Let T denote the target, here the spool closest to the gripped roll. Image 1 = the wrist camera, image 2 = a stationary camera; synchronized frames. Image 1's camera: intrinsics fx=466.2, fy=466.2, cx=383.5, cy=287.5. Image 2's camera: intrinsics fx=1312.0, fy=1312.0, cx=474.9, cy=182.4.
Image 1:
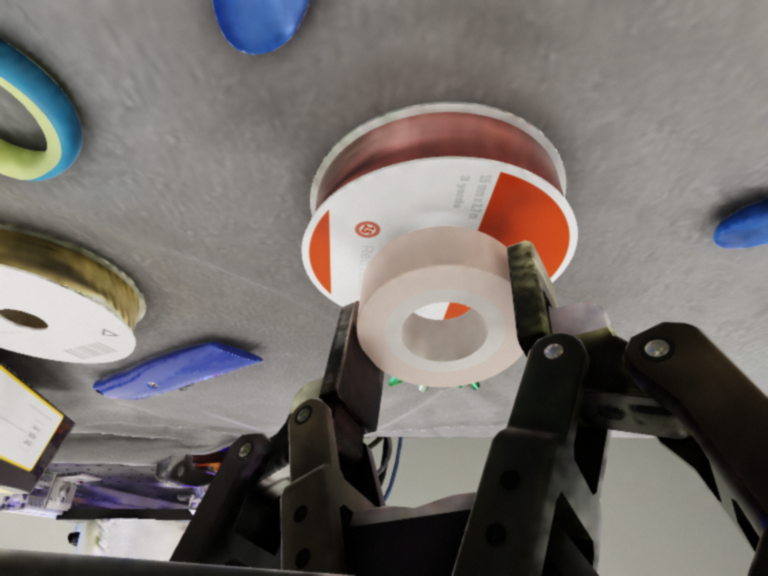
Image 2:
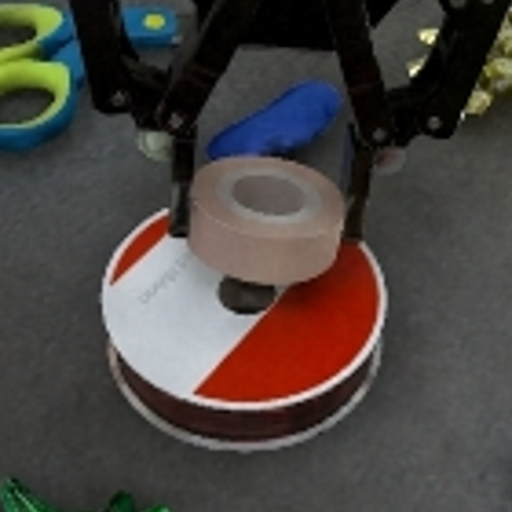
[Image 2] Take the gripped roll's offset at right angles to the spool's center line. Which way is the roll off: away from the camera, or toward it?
away

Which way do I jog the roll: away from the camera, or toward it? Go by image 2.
toward

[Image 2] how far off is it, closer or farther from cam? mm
farther, 8 mm

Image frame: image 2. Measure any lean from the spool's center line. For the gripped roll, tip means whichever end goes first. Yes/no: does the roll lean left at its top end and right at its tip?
no

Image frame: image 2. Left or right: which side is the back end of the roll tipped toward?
Right

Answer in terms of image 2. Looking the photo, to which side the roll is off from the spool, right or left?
Right

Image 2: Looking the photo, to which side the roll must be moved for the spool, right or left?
Left

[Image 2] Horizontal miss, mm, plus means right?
4 mm

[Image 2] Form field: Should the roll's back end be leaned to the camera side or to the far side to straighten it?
The back end should be leaned 15.6° to the camera side.
